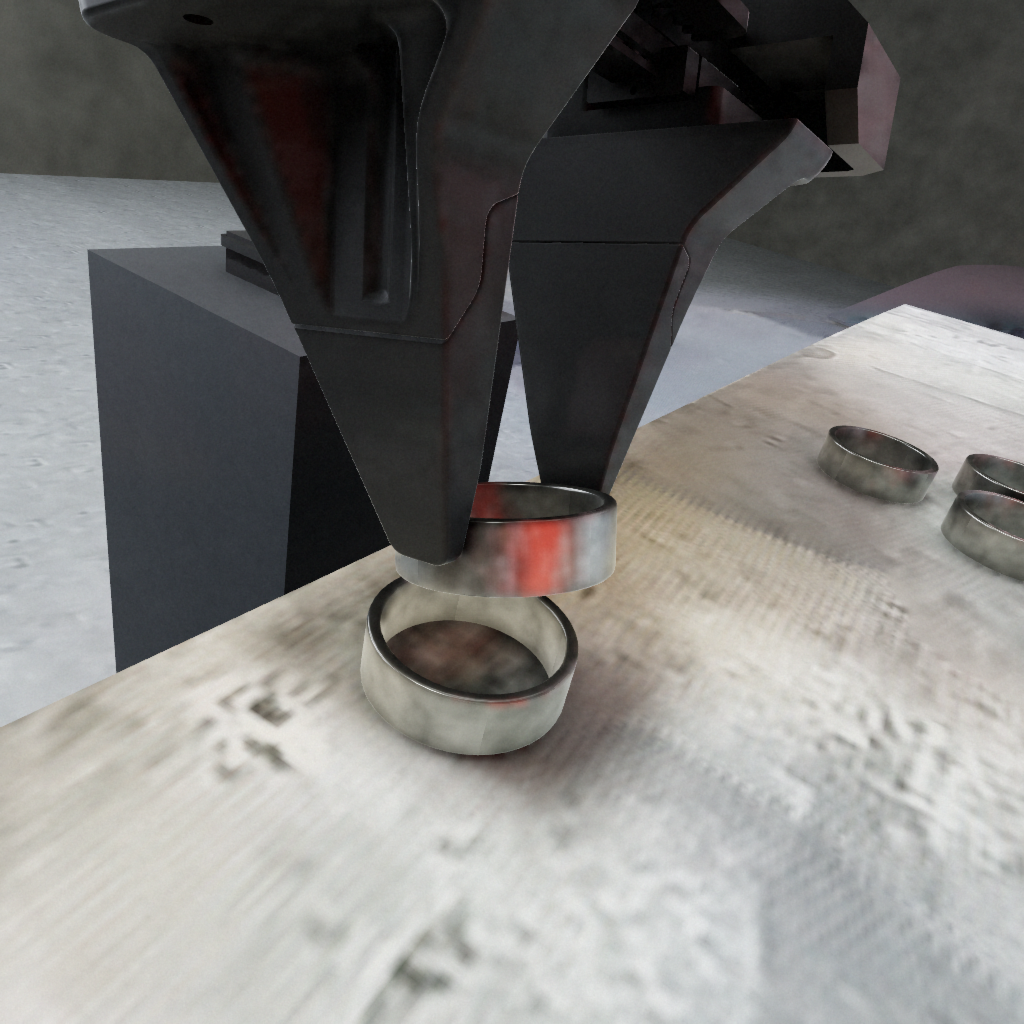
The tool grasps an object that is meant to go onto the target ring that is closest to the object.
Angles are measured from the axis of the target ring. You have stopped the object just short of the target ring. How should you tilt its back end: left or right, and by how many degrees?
Right, 12°
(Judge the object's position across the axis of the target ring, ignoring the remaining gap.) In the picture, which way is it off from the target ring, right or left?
right
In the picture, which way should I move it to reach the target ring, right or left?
left
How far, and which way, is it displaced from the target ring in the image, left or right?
2.8 mm right
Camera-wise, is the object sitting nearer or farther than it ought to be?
farther
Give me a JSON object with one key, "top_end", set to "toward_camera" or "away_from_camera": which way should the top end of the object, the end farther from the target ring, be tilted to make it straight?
{"top_end": "toward_camera"}
